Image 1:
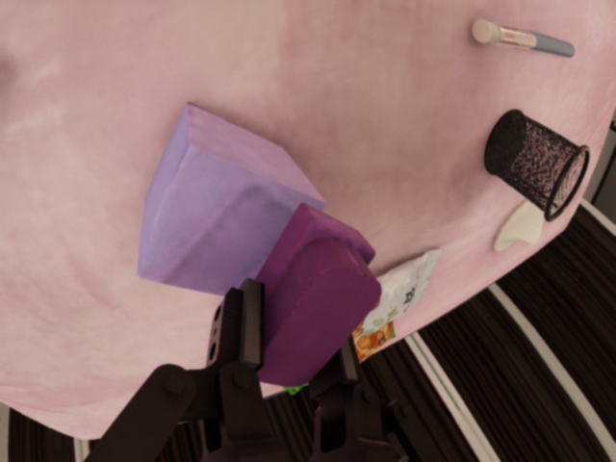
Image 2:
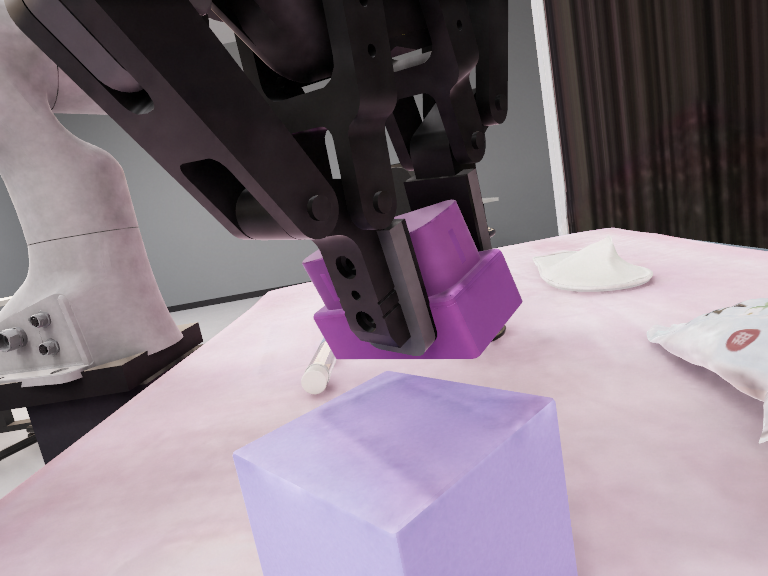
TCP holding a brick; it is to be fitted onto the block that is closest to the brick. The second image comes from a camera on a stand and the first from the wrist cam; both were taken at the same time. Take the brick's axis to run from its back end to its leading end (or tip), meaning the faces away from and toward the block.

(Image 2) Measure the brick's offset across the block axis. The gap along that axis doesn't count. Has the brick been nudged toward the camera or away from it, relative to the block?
Away from it
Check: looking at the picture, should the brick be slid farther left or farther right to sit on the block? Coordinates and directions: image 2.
Farther left
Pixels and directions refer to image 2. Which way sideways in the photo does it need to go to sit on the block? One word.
left
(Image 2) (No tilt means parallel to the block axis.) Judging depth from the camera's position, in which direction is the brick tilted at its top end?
Toward the camera's position
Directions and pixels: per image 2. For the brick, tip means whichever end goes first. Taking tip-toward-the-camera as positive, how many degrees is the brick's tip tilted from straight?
-7 degrees
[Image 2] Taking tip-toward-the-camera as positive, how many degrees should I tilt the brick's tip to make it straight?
7 degrees
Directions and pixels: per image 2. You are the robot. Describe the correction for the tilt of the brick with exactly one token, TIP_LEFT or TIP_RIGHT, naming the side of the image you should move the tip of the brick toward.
TIP_LEFT
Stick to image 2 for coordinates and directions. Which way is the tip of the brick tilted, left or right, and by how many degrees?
Right, 16 degrees
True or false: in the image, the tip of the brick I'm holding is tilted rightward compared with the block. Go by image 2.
True
